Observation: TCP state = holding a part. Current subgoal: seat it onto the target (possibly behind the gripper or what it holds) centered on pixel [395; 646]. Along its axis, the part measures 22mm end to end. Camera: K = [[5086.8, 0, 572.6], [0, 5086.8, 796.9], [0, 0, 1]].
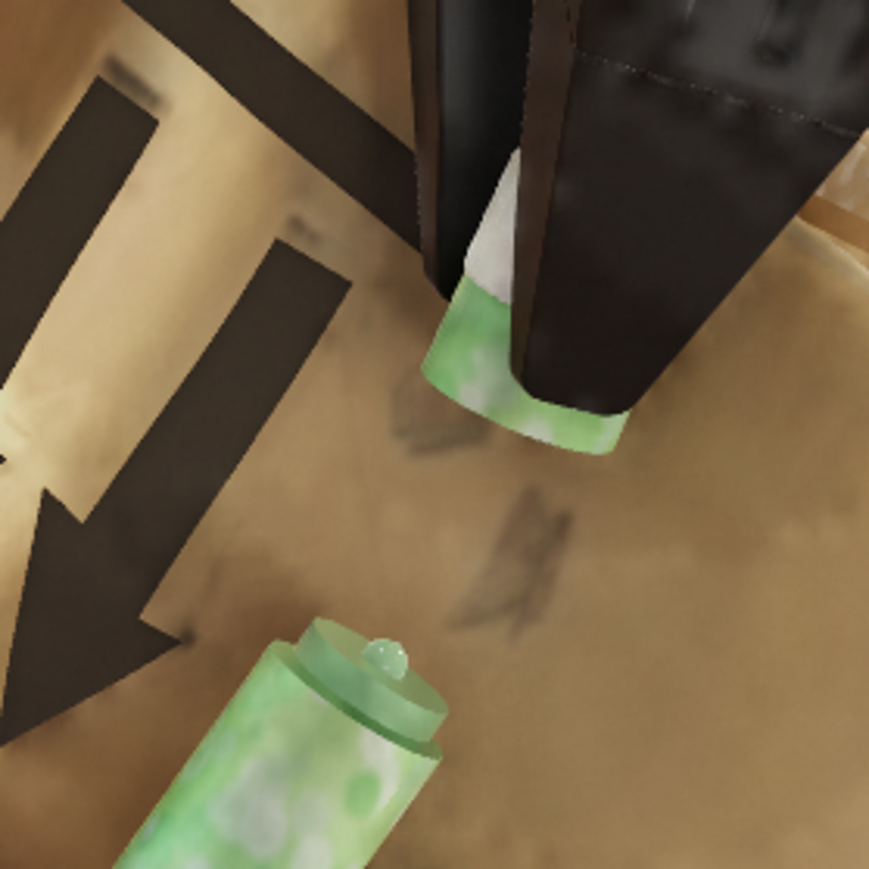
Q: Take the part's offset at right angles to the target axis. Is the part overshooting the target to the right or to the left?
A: left
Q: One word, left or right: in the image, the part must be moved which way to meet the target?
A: right
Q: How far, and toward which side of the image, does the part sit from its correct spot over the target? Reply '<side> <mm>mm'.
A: left 3.0mm
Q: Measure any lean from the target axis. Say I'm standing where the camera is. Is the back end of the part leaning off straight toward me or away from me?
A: Toward
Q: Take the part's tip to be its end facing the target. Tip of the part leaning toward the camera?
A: No
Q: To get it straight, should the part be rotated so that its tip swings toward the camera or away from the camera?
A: Toward the camera
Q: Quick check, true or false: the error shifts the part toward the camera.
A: False
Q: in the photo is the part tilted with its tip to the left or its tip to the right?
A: right
